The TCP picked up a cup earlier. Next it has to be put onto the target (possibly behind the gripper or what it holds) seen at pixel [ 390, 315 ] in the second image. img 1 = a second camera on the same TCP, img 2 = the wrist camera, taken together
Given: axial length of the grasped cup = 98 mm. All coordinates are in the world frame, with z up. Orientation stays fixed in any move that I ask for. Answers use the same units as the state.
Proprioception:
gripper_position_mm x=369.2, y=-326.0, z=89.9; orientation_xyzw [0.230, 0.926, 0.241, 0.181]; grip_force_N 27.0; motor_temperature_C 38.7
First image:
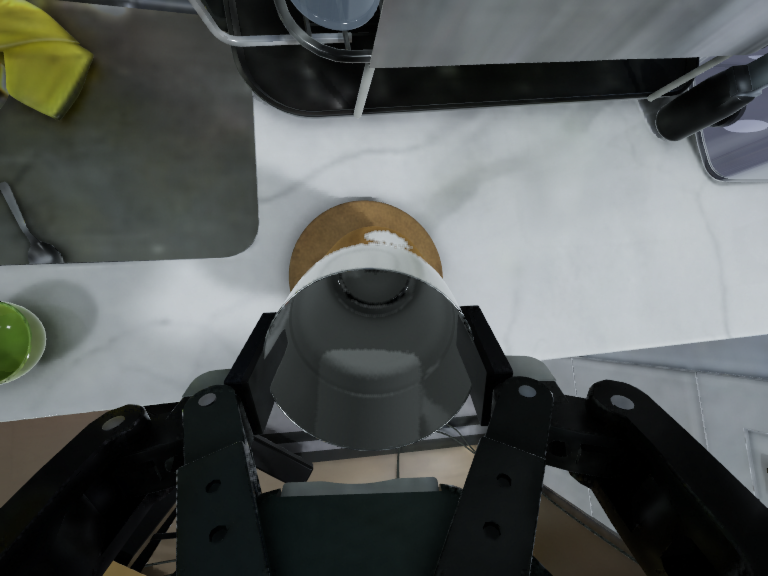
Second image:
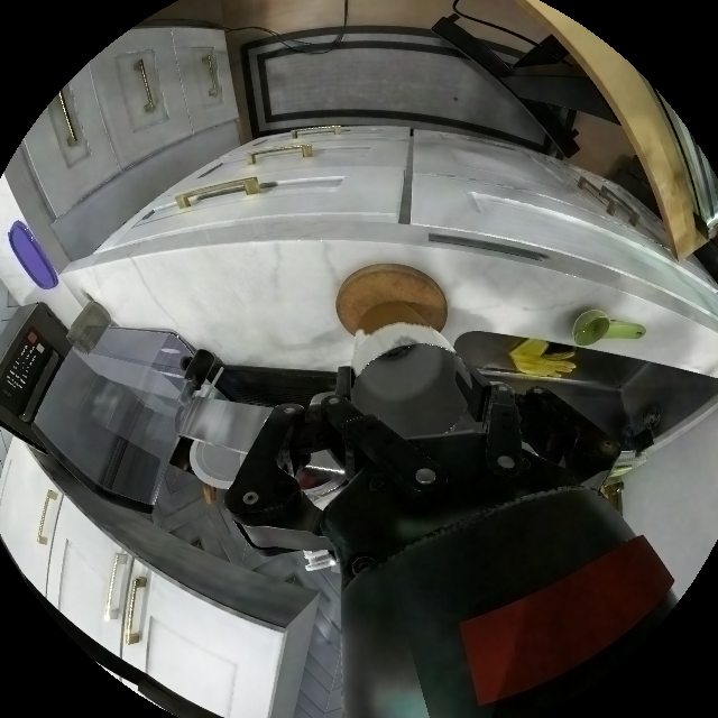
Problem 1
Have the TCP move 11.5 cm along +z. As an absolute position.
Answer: x=369.2, y=-326.0, z=204.9
